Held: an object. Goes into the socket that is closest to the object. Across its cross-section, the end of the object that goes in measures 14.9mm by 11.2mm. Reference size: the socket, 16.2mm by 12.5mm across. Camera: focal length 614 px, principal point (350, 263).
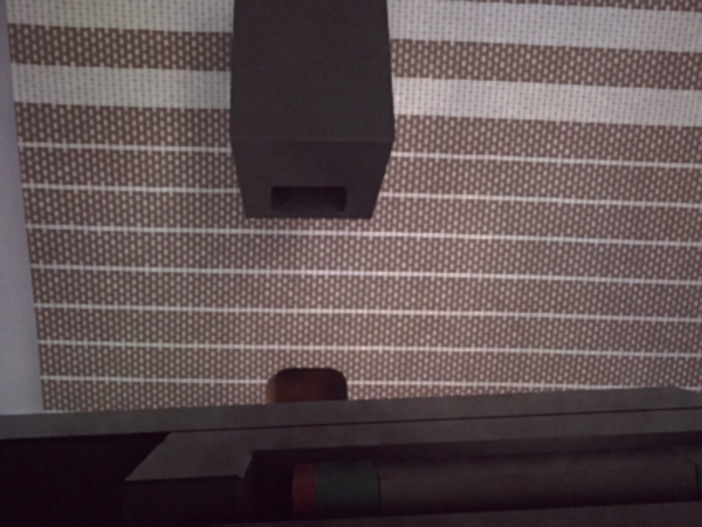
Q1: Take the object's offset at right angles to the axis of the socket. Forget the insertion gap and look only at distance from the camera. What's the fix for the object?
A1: Move it toward the camera.

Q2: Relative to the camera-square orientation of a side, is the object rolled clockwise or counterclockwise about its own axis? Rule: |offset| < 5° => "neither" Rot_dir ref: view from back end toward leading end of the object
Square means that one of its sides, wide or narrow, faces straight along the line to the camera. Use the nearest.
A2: clockwise

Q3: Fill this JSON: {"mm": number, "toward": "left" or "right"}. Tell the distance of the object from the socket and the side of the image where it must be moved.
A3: {"mm": 1.0, "toward": "right"}

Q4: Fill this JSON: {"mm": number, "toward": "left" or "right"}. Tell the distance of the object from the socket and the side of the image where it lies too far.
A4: {"mm": 1.0, "toward": "left"}

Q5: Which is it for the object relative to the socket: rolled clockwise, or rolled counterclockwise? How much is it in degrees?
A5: 16° clockwise

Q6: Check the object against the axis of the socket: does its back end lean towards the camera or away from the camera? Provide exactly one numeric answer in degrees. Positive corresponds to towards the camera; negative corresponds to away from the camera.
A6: 1

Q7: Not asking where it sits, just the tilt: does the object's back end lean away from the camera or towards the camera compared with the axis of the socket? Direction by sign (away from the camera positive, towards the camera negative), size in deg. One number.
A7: -1
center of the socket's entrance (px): (308, 199)
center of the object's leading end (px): (305, 370)
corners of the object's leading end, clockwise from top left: (265, 374), (278, 364), (346, 366), (329, 375)
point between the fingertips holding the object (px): (309, 490)
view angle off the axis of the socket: 65°
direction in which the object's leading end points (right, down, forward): [-0.05, -0.94, 0.34]
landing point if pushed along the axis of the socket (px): (304, 215)
